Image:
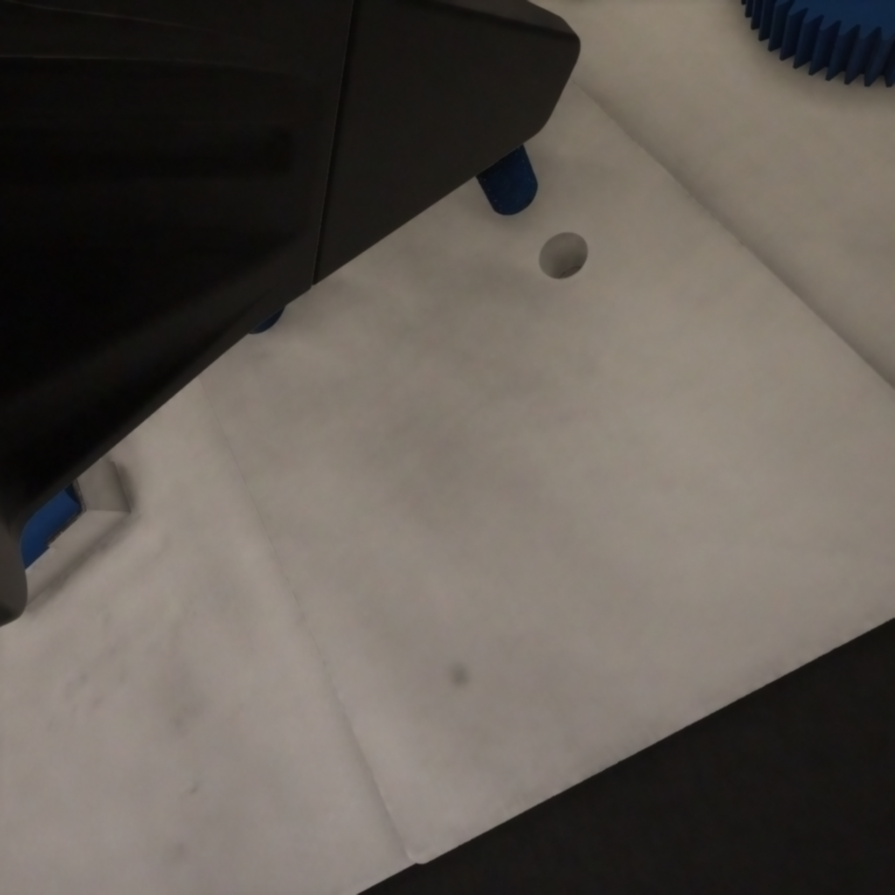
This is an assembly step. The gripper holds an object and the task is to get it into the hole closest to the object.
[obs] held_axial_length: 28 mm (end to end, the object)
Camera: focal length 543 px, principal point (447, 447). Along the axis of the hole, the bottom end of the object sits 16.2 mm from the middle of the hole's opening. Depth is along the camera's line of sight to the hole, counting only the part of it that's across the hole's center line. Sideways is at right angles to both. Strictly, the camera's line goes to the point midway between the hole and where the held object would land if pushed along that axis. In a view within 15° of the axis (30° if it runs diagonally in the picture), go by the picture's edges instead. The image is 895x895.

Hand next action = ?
Shift the object 2.8 mm right and 4.9 mm closer to the camera. Then push it straight in.
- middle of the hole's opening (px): (562, 255)
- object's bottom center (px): (513, 192)
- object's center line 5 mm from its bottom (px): (504, 172)
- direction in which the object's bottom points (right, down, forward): [0.39, 0.19, 0.90]
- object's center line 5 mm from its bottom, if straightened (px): (504, 173)
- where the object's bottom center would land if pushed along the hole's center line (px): (539, 242)
